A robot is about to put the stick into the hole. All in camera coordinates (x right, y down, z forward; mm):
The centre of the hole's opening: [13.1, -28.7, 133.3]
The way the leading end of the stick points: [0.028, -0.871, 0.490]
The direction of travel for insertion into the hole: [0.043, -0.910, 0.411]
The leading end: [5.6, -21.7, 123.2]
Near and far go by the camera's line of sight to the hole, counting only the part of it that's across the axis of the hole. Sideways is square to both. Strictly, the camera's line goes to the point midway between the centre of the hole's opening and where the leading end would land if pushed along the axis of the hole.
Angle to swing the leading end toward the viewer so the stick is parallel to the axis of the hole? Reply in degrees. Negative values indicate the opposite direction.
5

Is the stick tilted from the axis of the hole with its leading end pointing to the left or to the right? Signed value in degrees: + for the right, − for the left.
-1

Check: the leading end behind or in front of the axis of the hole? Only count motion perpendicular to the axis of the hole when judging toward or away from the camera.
in front

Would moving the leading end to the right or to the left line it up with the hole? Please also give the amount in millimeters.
right, 7 mm
